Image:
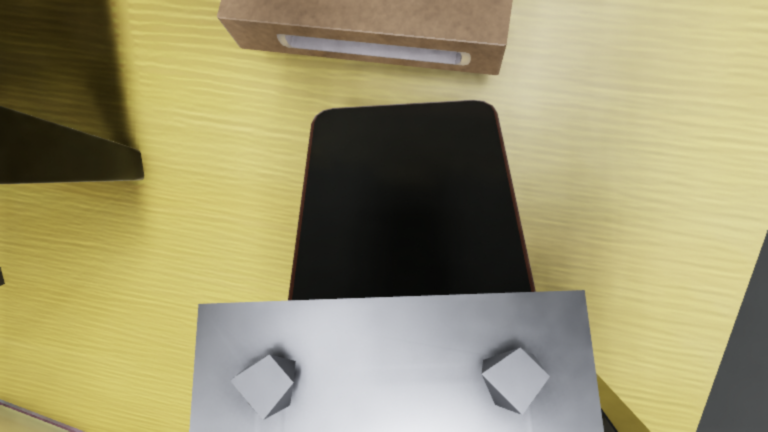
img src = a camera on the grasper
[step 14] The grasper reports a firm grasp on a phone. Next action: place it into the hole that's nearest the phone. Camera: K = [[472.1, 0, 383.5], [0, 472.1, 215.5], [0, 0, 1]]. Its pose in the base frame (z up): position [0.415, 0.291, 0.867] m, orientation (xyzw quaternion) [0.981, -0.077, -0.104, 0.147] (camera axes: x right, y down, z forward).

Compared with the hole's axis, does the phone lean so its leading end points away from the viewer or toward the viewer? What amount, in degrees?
Away, 27 degrees

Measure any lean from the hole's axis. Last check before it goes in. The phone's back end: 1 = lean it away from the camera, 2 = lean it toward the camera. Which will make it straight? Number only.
1

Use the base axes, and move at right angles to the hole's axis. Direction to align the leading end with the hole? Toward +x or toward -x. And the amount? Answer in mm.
-x, 16.1 mm

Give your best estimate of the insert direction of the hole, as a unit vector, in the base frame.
[0.24, 0.84, -0.49]

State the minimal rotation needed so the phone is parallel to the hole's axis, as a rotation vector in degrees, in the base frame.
[23, -13, -11]

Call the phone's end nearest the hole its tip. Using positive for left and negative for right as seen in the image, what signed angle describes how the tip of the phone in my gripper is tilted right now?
7°

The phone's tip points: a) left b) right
a

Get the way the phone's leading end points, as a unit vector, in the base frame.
[-0.04, 0.60, -0.80]
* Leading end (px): [403, 109]
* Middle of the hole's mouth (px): [371, 49]
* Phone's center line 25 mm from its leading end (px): [404, 154]
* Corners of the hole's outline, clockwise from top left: [283, 34], [462, 52], [460, 64], [290, 47]
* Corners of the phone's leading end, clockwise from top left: [321, 106], [485, 97], [483, 112], [325, 121]
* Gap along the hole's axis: 23.8 mm
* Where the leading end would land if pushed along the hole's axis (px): [412, 56]
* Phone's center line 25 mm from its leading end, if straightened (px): [392, 167]
